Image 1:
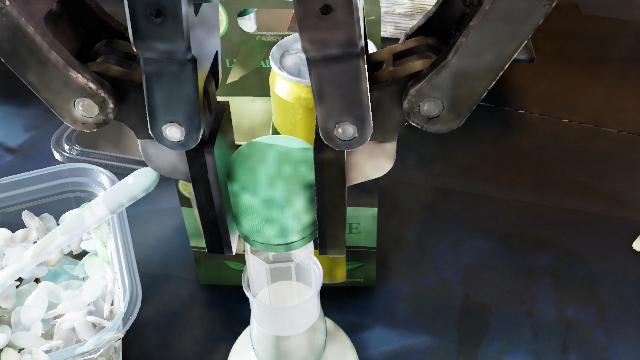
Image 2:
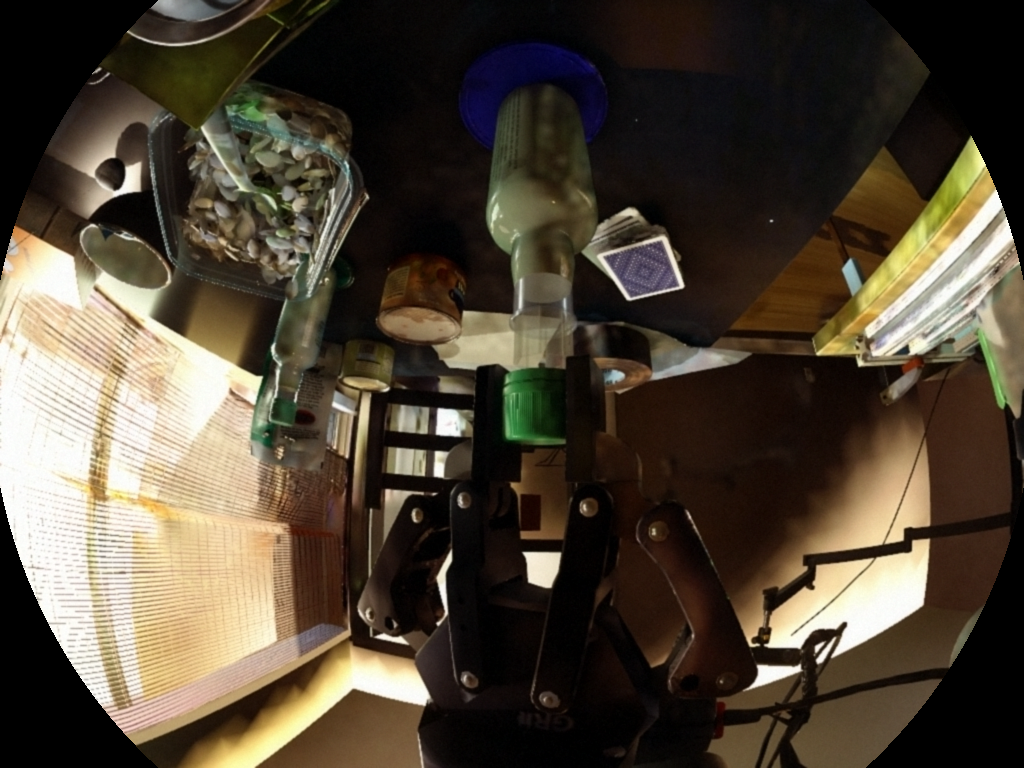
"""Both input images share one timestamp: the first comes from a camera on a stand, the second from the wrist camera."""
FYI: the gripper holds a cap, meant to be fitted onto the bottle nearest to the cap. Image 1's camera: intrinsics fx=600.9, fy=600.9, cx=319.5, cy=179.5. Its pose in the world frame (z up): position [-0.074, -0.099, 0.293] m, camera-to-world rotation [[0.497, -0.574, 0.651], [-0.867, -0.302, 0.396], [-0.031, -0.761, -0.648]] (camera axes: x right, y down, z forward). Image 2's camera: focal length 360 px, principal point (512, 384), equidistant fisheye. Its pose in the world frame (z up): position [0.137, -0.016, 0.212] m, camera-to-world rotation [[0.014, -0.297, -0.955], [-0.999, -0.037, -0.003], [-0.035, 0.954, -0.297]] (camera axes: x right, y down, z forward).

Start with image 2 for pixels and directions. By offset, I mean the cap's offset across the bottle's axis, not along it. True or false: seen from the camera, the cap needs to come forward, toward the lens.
False

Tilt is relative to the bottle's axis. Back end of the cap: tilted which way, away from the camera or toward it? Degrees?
Away from the camera, 3°

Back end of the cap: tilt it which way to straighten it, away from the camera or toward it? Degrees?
Toward the camera, 3°

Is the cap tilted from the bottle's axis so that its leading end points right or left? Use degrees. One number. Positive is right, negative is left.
-1
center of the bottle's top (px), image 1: (279, 241)
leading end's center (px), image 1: (280, 218)
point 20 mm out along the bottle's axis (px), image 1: (273, 188)
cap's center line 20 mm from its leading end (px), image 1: (274, 166)
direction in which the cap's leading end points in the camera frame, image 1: [0.04, 0.72, 0.69]
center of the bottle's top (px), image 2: (543, 363)
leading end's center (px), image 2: (541, 377)
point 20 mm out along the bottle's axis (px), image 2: (542, 421)
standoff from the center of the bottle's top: 6 mm
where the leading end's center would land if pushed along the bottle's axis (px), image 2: (541, 360)
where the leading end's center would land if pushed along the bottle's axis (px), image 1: (282, 234)
